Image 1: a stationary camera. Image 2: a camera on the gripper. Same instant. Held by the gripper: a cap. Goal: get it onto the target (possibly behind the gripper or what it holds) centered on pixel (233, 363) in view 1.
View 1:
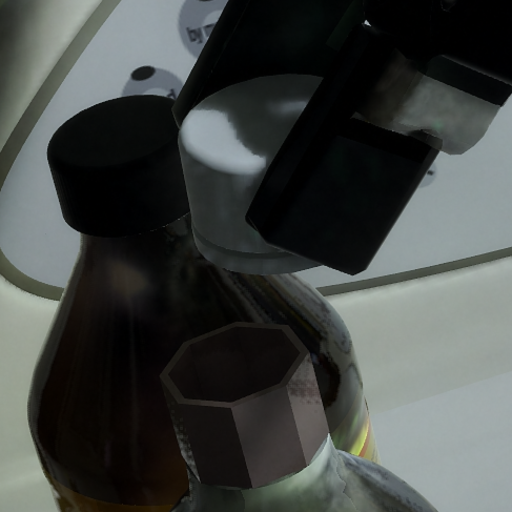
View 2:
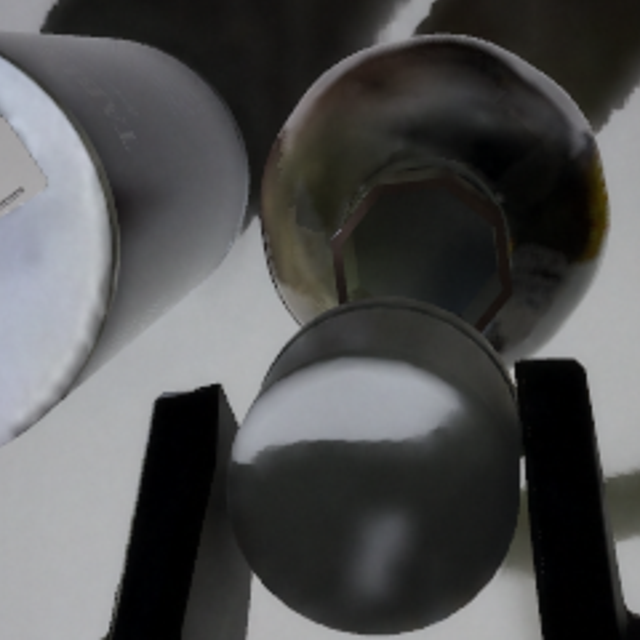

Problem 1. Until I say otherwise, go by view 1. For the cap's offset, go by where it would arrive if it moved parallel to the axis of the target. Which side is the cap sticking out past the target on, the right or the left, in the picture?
right
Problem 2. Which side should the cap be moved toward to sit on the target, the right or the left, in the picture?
left
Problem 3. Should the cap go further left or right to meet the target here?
left
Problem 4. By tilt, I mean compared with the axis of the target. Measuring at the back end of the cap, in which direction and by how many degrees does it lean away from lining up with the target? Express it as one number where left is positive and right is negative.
-3°
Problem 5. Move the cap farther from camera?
Yes
